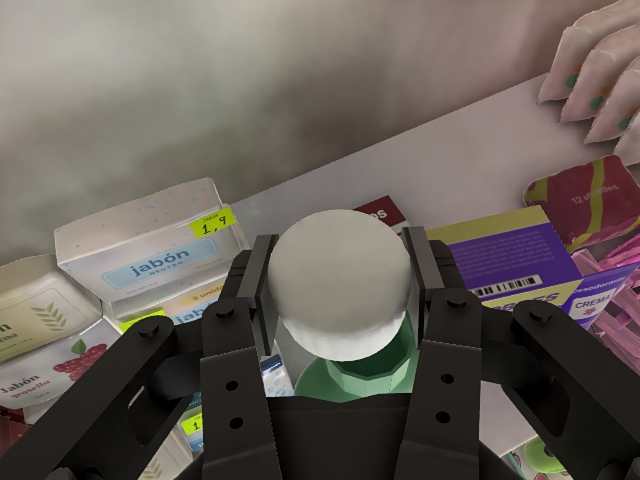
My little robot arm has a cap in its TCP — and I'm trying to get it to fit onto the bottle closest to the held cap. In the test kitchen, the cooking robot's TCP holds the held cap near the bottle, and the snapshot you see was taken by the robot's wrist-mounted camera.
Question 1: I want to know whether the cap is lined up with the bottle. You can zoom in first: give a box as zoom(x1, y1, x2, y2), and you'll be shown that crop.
zoom(260, 200, 480, 420)
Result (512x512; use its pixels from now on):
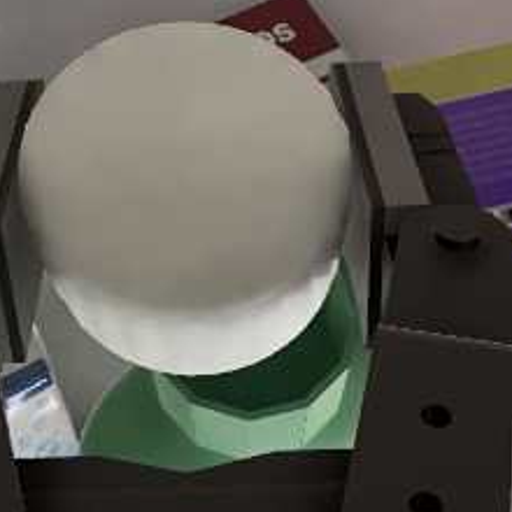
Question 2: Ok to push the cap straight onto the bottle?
Not yet. Swing the cap's tail end 7° away from the camera, pivoting on its bottom. Move the cap 8.5 mm right and 2.8 mm towards the camera. Then push it straight on.
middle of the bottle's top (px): [249, 309]
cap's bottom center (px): [193, 238]
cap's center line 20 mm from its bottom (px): [188, 195]
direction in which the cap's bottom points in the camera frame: [0.08, 0.41, 0.91]
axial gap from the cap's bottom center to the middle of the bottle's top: 24.2 mm
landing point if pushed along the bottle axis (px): [198, 295]
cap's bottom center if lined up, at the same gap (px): [250, 253]
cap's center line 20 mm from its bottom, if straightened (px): [187, 179]
